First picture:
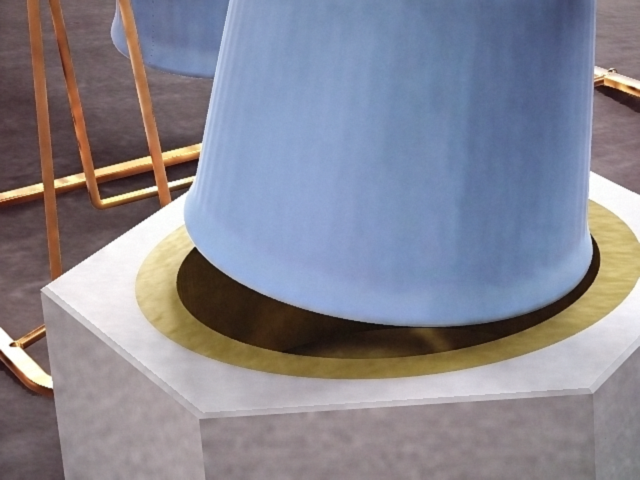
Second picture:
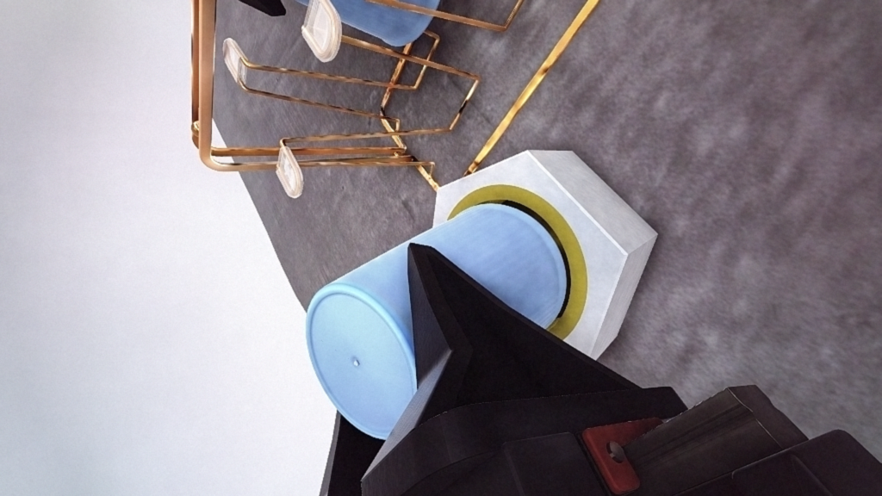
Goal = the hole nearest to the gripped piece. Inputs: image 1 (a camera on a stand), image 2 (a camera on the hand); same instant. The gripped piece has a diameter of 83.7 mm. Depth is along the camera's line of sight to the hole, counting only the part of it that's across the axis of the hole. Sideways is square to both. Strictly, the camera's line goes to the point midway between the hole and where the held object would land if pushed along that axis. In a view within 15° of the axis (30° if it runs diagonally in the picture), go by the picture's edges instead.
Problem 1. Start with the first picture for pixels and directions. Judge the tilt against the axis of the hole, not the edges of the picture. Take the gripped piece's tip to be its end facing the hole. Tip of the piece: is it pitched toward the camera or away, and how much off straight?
Away, 3.1°
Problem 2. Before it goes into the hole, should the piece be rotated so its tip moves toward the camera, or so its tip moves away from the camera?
It should be rotated so its tip moves toward the camera.
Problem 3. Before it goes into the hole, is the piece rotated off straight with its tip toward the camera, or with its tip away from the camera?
It's rotated with its tip away from the camera.
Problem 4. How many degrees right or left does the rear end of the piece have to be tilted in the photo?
9.5° left.
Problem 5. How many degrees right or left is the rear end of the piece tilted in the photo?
9.5° right.
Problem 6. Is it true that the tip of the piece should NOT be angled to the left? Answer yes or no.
yes
